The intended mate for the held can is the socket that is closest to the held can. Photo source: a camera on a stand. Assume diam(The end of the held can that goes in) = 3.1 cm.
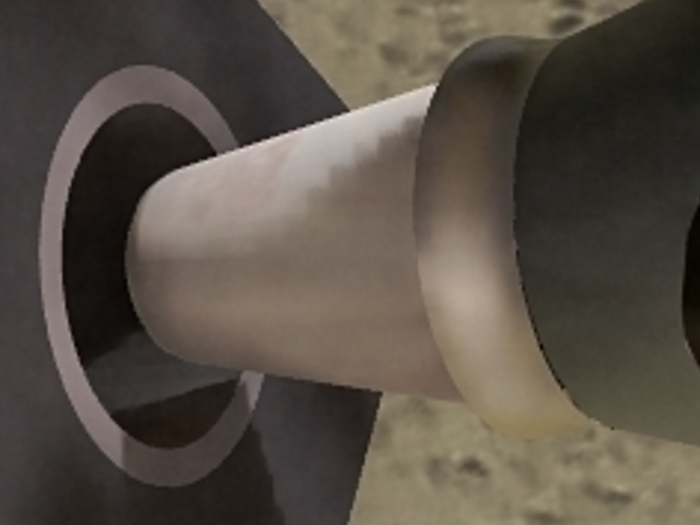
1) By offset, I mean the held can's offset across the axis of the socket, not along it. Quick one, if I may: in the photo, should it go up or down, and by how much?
Down, 0.7 mm
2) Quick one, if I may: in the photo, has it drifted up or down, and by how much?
Up, 0.7 mm
